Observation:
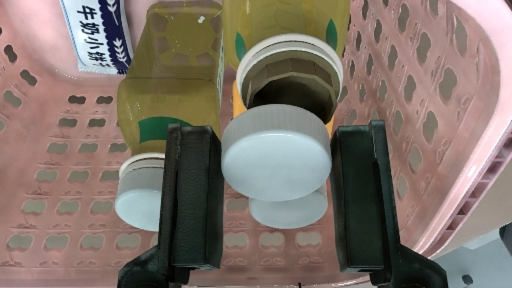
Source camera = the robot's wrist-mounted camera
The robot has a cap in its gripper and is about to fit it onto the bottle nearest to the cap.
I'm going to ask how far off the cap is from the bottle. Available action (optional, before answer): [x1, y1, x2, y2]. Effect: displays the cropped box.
[180, 20, 390, 230]
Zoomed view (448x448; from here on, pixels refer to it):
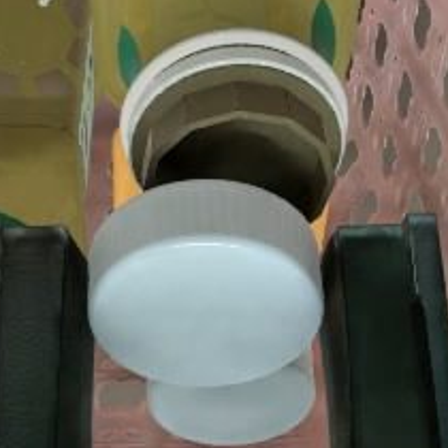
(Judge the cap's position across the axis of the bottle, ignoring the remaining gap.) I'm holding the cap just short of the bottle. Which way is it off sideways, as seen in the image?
Left.
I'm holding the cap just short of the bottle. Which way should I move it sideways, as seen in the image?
Right.
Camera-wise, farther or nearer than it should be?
Farther
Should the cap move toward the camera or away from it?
toward
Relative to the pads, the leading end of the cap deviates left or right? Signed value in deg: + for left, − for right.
1
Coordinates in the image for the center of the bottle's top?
(239, 188)
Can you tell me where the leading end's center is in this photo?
(203, 264)
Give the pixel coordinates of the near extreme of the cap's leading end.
(195, 178)
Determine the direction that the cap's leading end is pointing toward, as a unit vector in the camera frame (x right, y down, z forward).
[0.01, -0.73, 0.68]
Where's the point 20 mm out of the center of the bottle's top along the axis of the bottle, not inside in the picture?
(247, 275)
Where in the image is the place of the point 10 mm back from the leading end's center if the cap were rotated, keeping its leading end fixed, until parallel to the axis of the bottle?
(205, 309)
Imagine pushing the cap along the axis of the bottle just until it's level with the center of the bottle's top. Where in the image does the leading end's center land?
(201, 218)
